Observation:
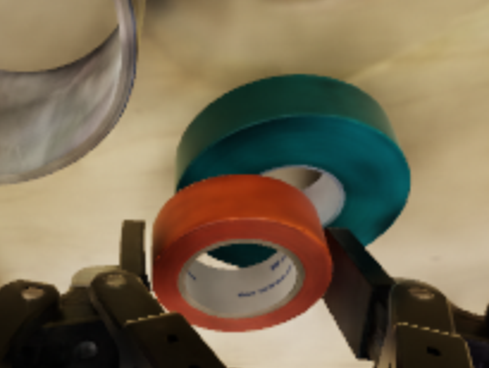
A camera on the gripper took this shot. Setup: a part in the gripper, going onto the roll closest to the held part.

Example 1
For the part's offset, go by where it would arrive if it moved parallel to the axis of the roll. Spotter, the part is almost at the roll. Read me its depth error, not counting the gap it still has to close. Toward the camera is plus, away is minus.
-1.8 mm
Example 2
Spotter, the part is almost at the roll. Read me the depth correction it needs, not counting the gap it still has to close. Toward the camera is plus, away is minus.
+1.8 mm
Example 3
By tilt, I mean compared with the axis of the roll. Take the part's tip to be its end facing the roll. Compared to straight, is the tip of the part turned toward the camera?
No
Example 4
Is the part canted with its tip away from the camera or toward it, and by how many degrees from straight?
Tip away from the camera, 4°
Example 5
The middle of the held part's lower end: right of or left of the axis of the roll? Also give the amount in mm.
left, 17.9 mm
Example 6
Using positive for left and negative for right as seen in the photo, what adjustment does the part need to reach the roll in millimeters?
-17.9 mm
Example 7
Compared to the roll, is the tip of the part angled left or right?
Left.
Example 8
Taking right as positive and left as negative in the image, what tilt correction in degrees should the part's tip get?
3°
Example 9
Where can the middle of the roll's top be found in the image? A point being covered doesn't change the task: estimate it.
(288, 205)
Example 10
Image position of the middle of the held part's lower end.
(233, 235)
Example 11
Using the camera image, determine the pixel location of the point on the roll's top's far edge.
(292, 272)
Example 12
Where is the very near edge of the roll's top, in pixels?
(282, 116)
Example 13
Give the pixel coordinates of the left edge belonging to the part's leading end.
(153, 246)
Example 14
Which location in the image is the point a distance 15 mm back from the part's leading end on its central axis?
(238, 271)
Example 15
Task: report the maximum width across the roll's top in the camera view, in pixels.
238 px
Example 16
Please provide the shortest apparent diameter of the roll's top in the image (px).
155 px
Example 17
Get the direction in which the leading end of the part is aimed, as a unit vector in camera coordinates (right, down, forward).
[0.05, -0.67, 0.74]
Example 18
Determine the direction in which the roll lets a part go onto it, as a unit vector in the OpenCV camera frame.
[0.08, -0.73, 0.68]
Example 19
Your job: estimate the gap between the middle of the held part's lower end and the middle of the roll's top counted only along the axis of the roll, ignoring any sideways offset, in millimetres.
8.5 mm
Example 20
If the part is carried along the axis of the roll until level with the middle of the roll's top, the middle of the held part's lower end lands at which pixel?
(232, 215)
